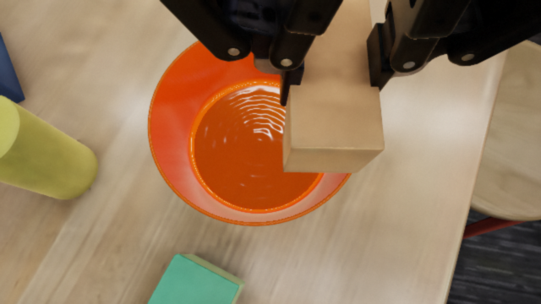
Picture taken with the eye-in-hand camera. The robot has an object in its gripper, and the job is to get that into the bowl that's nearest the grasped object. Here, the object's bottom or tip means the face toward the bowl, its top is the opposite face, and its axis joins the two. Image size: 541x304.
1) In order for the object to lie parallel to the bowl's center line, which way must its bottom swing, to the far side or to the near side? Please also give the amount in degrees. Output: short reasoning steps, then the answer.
If it were straight, the object would be seen about 27° from end-on
It's seen about 27° from end-on
Its top leans 27 - 27 = 0°
Answer: 0°
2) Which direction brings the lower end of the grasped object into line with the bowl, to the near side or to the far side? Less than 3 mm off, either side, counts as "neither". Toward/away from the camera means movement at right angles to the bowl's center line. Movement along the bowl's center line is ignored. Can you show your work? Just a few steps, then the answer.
Bottom at (317, 104), bowl at (256, 115)
Gap along the axis ≈ 5.8 mm
Pushed straight in, it lands at (316, 109)
Its miss has a component of 10.3 px to the far side
Scale that way ≈ 1.66 px/mm
Offset = 10.3 / 1.66 = 6.2 mm
Answer: near side
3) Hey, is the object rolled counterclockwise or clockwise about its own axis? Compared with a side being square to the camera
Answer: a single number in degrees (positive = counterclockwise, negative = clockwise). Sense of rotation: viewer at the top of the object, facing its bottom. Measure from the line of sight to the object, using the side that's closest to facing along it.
22
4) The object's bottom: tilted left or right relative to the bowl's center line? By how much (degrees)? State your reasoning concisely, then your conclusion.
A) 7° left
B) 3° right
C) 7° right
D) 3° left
Bottom at (317, 104)
30 mm back along its center line: (328, 75)
If it were straight, that would be at (325, 74)
The difference has a component of 3.8 px right
At about 2.23 px/mm, that's 3.8 / 2.23 = 1.7 mm
Its top leans asin(1.7 / 30) = 3° that way, so its bottom points left
Answer: D
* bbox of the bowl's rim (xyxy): [151, 26, 362, 222]
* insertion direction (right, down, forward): [0.01, 0.31, 0.95]
